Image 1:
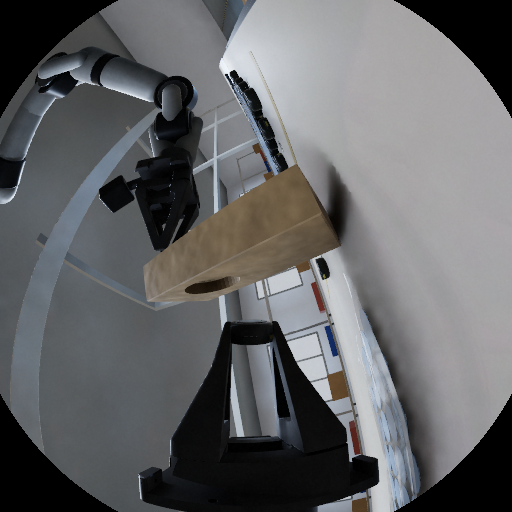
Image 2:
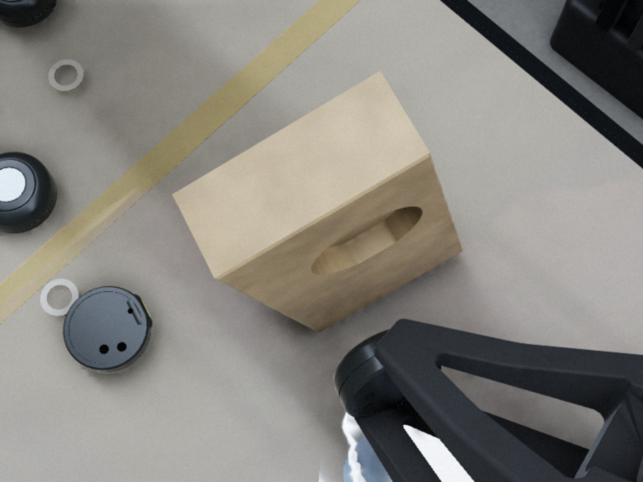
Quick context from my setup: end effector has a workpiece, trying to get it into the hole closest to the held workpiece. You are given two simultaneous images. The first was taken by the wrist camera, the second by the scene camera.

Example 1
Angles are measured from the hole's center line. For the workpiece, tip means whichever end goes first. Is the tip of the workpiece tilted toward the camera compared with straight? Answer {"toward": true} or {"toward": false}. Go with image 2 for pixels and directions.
{"toward": false}
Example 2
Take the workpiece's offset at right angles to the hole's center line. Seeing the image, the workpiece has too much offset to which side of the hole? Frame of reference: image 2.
The left
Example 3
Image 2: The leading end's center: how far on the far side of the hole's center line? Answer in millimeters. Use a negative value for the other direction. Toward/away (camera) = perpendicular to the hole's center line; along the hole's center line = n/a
11.8
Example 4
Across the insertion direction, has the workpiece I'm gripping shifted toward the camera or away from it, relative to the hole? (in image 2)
It has shifted away from the camera.
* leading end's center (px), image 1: (250, 320)
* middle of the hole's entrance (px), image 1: (212, 285)
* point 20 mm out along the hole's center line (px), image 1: (220, 317)
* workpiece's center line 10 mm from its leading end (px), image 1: (250, 336)
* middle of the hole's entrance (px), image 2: (367, 241)
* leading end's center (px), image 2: (374, 351)
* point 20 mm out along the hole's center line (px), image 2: (402, 303)
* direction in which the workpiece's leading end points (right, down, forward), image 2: [-0.42, -0.73, 0.53]
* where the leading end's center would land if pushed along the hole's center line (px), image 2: (332, 273)
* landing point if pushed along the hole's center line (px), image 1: (239, 281)
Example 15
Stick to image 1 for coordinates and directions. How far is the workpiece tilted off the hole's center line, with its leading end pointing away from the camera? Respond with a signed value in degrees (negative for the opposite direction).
-7.7
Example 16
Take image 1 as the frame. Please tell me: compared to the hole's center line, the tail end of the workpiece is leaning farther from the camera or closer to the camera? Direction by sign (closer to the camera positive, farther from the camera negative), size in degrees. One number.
-7.7
